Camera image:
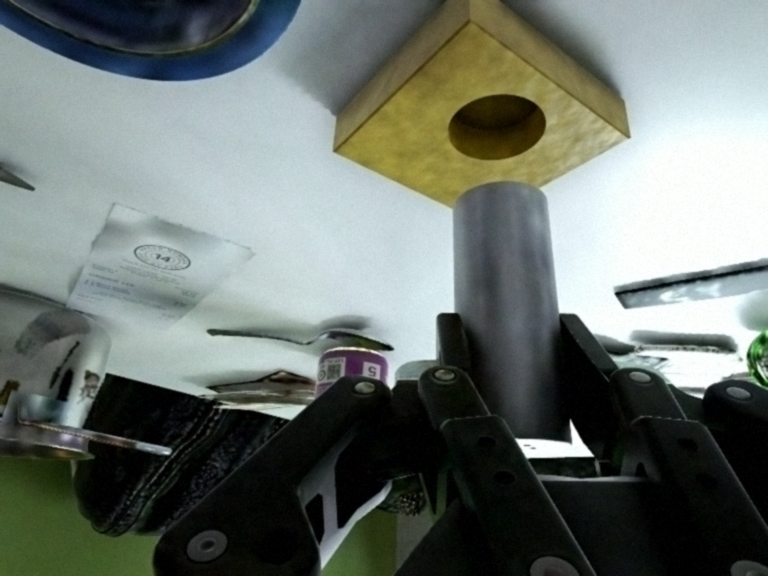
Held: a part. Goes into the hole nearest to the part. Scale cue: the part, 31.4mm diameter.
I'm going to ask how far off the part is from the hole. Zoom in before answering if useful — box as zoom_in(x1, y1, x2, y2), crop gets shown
zoom_in(298, 40, 768, 510)
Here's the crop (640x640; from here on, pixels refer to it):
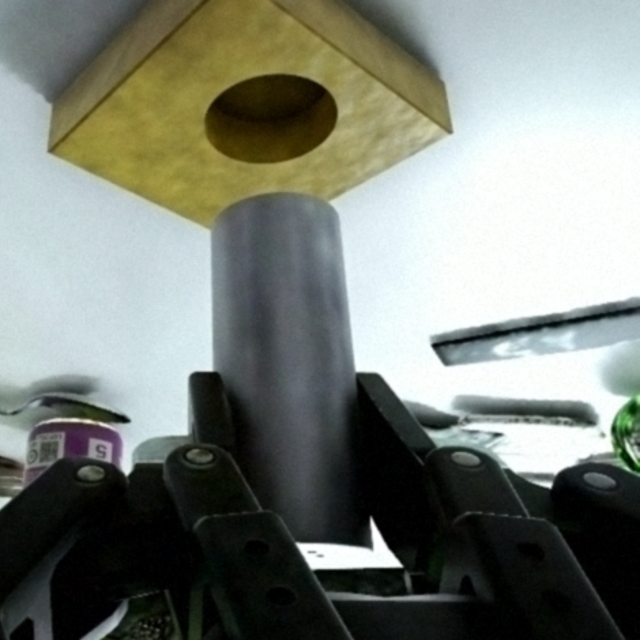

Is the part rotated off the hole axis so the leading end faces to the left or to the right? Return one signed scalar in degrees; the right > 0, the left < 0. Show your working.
Leading end at (274, 229)
50 mm back along its center line: (285, 422)
If it were straight, that would be at (282, 421)
The difference has a component of 2.9 px to the right
At about 4.65 px/mm, that's 2.9 / 4.65 = 0.6 mm
Its back end leans asin(0.6 / 50) = 1° that way, so its leading end points to the left
=> -1

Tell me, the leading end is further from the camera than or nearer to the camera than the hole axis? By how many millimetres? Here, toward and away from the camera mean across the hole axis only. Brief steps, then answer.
Leading end at (274, 229), hole at (269, 122)
Gap along the axis ≈ 28.4 mm
Pushed straight in, it lands at (270, 138)
Its miss has a component of 15.7 px further from the camera
Scale that way ≈ 2.55 px/mm
Offset = 15.7 / 2.55 = 6.2 mm
=> Further, 6.2 mm

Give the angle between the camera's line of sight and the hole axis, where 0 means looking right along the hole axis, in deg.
49°

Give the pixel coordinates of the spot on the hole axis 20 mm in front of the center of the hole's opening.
(272, 186)

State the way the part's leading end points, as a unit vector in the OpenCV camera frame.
[0.04, -0.91, 0.41]
